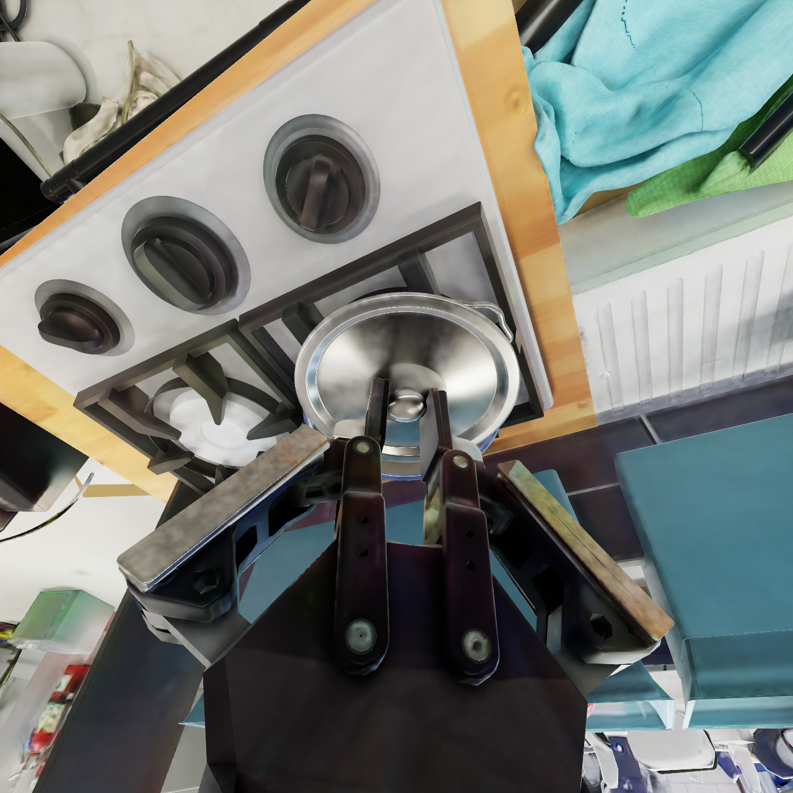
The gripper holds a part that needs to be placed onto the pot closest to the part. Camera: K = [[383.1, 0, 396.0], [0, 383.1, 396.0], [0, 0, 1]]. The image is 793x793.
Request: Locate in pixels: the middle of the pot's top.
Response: [401, 423]

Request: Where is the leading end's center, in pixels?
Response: [406, 389]

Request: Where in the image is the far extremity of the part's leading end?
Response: [404, 449]

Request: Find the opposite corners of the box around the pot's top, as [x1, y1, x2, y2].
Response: [303, 341, 502, 480]

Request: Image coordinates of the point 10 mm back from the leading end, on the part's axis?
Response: [406, 404]

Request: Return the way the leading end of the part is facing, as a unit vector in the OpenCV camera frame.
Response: [0.03, -0.69, 0.73]

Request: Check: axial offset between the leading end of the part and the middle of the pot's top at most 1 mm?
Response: Yes

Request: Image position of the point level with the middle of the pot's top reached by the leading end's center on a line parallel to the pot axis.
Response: [406, 387]

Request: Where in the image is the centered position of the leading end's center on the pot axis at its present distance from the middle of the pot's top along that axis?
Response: [401, 424]

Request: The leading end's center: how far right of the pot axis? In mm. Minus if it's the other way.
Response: 1.7

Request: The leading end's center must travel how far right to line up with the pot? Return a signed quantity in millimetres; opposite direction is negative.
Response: -1.7

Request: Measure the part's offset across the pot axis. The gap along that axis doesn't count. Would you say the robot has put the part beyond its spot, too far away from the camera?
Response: No

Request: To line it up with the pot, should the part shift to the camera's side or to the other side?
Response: the other side
